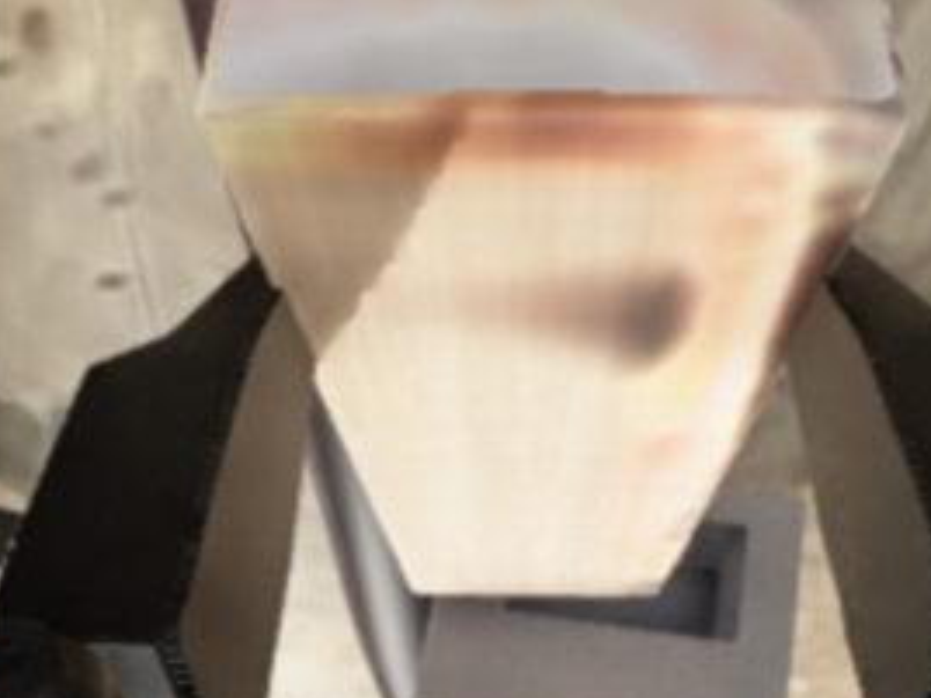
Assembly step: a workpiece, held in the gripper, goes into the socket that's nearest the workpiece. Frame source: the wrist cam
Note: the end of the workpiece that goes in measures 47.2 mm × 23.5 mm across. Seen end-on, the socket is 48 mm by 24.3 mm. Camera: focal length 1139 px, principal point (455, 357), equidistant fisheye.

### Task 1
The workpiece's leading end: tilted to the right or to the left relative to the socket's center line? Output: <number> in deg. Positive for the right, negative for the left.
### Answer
0
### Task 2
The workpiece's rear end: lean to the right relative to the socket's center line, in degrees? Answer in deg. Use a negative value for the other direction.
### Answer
0
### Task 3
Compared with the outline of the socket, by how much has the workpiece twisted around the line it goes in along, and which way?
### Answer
Anticlockwise, 9°.
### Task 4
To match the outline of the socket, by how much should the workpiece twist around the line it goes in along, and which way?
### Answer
Clockwise, 9°.
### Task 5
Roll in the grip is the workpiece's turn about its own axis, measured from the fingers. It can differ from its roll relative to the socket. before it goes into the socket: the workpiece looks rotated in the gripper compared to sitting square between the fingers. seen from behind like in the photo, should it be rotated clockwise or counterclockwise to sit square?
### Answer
counterclockwise
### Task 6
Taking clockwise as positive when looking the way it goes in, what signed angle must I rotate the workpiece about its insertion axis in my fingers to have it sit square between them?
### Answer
-2°
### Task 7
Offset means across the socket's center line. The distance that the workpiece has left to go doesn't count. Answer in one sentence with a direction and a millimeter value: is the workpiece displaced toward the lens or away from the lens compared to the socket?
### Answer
It is displaced 1 mm away from the lens.
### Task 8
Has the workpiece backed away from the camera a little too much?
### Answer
Yes
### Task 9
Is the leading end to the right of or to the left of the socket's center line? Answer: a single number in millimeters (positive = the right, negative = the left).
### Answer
-18
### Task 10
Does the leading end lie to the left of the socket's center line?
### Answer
yes
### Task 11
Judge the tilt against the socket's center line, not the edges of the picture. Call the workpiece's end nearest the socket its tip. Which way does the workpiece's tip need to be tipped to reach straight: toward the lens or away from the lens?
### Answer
Toward the lens, by 2°.
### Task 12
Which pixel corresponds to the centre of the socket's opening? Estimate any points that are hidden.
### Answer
(625, 567)
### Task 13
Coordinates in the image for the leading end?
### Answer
(535, 536)
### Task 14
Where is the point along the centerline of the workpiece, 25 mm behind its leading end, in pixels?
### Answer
(537, 502)
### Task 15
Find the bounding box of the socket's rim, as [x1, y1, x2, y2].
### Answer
[495, 492, 749, 642]
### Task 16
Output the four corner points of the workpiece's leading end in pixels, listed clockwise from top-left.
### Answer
(416, 477), (655, 479), (658, 596), (411, 594)
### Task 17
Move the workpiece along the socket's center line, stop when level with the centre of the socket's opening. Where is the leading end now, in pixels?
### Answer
(535, 545)
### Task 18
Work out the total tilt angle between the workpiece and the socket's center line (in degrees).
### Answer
2
